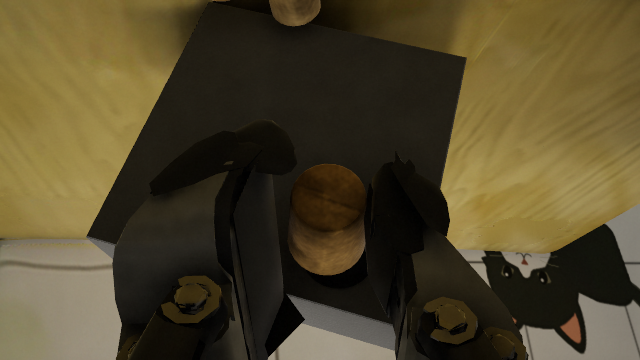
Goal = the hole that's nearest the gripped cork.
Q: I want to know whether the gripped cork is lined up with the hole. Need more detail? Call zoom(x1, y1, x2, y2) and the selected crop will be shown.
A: zoom(240, 130, 430, 320)
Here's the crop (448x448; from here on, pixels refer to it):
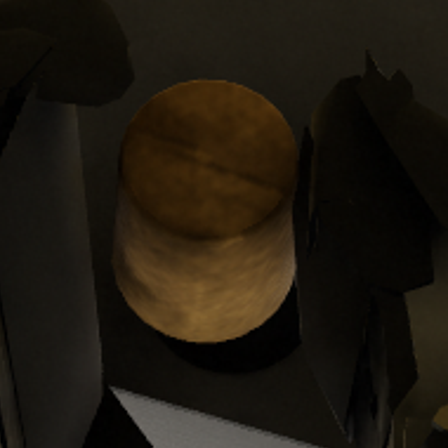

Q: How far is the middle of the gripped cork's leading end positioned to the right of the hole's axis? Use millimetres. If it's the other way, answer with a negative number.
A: -3.7

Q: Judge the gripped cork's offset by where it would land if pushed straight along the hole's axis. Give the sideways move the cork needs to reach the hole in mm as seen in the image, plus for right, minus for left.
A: +3.7 mm

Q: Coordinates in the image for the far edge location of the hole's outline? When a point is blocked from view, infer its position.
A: (235, 202)

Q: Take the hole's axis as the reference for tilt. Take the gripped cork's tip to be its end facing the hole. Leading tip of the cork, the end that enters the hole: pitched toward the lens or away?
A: Away

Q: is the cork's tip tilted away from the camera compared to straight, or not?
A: yes

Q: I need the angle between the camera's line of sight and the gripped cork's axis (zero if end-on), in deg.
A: 18°

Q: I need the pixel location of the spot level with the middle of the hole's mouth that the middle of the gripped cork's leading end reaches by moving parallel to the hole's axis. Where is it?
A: (203, 285)

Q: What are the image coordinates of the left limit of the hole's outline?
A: (142, 280)

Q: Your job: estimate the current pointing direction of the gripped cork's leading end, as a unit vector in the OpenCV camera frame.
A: [0.00, 0.41, 0.91]

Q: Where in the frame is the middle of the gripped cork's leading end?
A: (204, 253)

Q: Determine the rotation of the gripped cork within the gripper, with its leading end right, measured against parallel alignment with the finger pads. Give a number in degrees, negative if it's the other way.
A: -1

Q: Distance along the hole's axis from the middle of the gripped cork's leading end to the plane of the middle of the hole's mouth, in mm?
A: 12.5 mm

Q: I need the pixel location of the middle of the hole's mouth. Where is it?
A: (231, 285)

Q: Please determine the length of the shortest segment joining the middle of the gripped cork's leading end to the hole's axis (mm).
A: 3.7 mm
